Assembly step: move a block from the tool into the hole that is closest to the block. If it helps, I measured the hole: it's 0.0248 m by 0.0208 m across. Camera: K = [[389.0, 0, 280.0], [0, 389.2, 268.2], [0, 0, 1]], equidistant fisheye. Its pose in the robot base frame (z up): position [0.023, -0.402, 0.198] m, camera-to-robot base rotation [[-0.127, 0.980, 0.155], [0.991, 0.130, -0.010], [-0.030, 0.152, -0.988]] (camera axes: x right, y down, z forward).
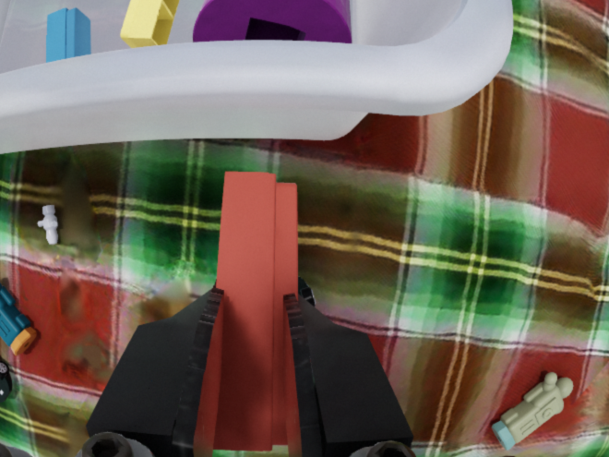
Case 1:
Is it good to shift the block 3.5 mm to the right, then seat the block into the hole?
No. That move goes the wrong way. Swing the block's rear end 4° to the left, pivoting on its leading end. Twist it 11° clockwise, as seen from its rear end. Move the block 3.5 mm to the left. Then slide it straight in.
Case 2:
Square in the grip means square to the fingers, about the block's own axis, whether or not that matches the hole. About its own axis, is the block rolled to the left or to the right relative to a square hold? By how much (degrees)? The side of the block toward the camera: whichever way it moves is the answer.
1° left
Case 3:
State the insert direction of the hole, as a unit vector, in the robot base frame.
[-0.89, -0.04, -0.46]
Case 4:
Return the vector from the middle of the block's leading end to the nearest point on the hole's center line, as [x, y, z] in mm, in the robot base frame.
[0.1, -3.5, 0.1]
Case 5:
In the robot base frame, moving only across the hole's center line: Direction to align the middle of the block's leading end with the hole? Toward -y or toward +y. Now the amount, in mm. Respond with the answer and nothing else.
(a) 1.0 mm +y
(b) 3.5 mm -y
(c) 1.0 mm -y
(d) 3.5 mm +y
b
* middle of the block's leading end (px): [260, 194]
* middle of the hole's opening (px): [271, 48]
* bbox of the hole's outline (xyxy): [238, 17, 307, 76]
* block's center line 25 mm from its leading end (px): [257, 278]
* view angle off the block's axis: 59°
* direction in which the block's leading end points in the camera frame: [0.01, -0.94, 0.34]
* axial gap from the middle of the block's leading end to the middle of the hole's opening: 64.5 mm
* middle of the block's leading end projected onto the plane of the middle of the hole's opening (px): [280, 49]
